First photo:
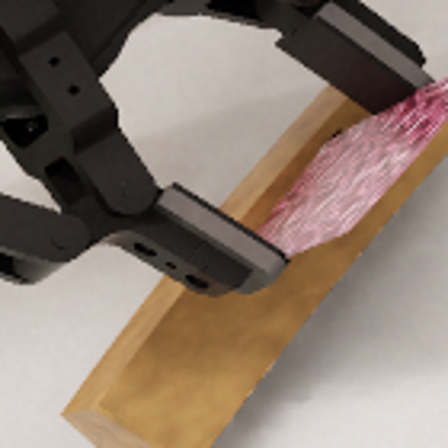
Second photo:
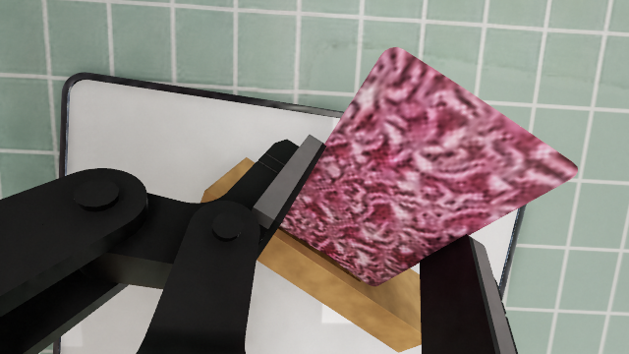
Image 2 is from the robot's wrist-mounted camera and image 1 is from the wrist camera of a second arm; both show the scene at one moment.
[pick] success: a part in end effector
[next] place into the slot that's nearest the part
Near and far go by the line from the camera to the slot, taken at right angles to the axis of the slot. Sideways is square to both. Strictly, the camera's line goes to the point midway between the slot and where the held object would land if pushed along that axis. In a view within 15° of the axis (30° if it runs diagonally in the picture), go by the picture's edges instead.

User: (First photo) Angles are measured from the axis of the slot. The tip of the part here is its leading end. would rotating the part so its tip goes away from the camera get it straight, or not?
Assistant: no
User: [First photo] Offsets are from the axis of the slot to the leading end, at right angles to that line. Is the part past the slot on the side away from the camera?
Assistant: No
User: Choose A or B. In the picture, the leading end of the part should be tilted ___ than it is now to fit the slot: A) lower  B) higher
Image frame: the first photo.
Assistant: B
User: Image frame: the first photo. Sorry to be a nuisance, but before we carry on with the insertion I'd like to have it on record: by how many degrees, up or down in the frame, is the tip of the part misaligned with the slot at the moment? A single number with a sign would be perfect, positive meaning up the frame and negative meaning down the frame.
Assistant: -6.7°
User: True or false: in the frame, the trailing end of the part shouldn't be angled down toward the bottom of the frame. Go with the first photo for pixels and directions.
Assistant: False
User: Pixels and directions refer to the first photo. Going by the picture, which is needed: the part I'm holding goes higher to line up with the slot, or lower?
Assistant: higher
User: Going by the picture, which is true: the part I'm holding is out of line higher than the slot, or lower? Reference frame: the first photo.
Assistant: lower
